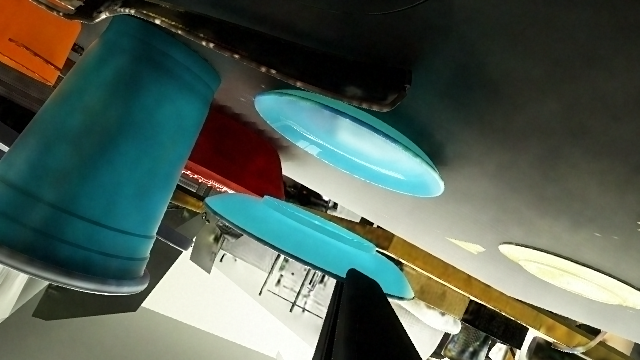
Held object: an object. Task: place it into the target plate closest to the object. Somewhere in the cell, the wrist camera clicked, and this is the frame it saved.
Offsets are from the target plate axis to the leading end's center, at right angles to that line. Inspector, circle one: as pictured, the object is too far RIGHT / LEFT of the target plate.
Right

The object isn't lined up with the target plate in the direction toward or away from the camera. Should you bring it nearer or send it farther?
Farther

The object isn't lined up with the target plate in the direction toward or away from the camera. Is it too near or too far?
Too near

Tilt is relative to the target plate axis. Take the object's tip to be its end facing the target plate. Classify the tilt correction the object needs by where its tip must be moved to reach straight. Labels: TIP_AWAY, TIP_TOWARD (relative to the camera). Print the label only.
TIP_AWAY

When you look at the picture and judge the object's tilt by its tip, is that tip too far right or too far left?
The tip is too far left.
